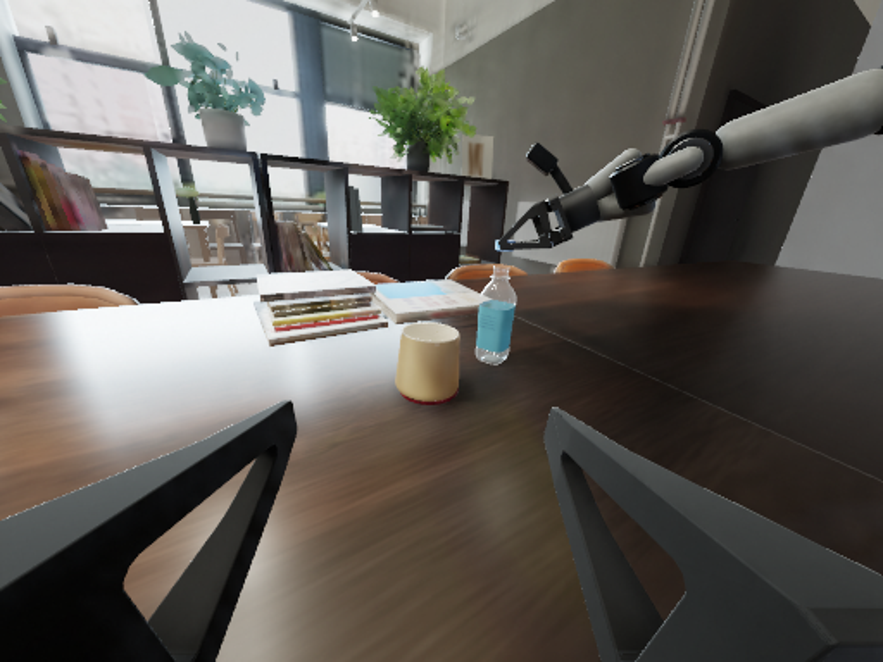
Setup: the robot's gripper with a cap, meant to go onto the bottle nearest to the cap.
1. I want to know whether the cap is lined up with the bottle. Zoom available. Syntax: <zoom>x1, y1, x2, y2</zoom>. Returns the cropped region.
<zoom>420, 170, 600, 350</zoom>
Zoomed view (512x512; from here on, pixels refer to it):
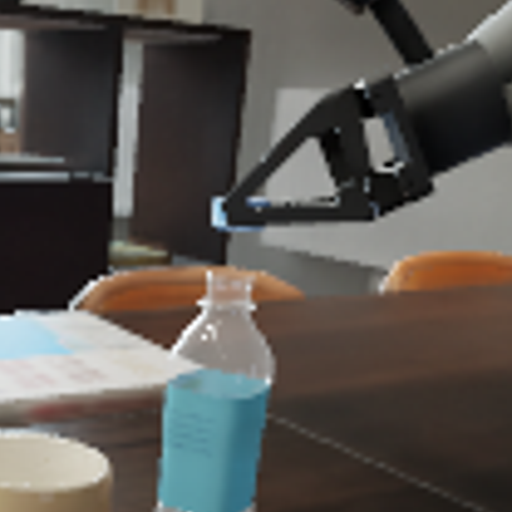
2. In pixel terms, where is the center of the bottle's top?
(230, 276)
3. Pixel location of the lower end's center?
(239, 227)
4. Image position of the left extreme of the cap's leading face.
(212, 225)
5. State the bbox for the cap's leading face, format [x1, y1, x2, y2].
[212, 224, 266, 230]
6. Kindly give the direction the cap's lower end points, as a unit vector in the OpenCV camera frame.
[-0.04, 0.94, 0.34]
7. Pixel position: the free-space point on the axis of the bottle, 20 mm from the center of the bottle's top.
(233, 240)
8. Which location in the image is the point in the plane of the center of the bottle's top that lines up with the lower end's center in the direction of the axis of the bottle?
(234, 274)
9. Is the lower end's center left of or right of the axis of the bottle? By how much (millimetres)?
Unclear from this view: probably between 6.0 mm left and 6.0 mm right. I'd look again from closer, or from another side.
